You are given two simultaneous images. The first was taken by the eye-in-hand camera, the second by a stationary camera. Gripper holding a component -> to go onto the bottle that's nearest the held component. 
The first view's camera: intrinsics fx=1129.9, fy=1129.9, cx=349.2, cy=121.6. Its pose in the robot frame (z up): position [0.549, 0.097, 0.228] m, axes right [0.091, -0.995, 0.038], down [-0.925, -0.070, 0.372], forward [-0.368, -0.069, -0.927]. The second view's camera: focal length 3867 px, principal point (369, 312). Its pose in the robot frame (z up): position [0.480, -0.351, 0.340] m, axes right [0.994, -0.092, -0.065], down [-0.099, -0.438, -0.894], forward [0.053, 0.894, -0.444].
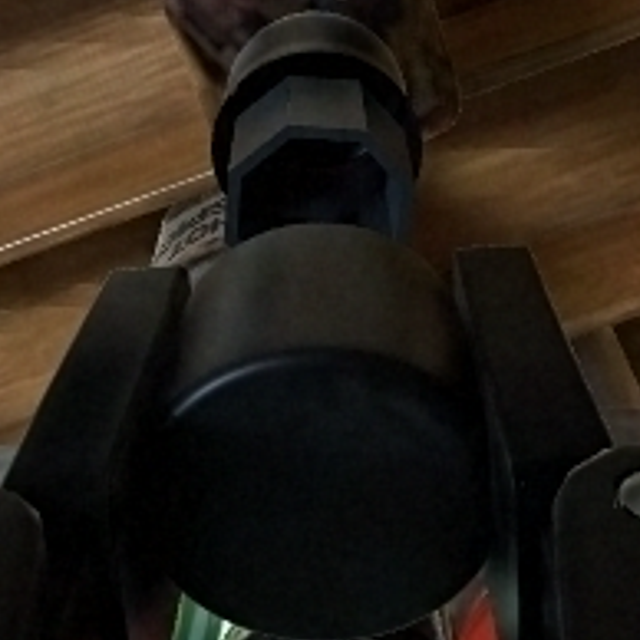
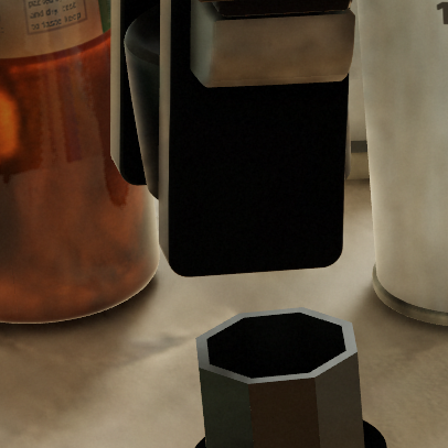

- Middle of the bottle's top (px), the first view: (319, 213)
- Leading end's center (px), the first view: (322, 351)
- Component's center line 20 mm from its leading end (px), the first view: (321, 505)
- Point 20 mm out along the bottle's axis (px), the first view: (322, 310)
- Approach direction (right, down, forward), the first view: [-0.04, -0.37, 0.93]
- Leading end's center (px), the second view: (248, 173)
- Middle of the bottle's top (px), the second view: (275, 344)
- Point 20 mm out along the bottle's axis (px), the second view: (263, 203)
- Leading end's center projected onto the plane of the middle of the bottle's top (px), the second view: (263, 346)
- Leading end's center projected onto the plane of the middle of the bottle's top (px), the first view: (318, 226)

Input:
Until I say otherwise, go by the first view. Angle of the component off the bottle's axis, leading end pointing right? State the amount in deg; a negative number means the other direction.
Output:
1

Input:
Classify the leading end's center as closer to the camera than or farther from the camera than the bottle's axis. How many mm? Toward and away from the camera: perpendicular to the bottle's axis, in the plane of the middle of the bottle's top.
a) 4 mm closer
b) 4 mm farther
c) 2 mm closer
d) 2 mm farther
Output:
d

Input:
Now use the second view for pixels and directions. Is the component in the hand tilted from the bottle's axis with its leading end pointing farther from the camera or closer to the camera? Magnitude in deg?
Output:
Closer, 1°

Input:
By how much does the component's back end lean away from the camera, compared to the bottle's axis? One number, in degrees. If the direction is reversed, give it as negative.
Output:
1
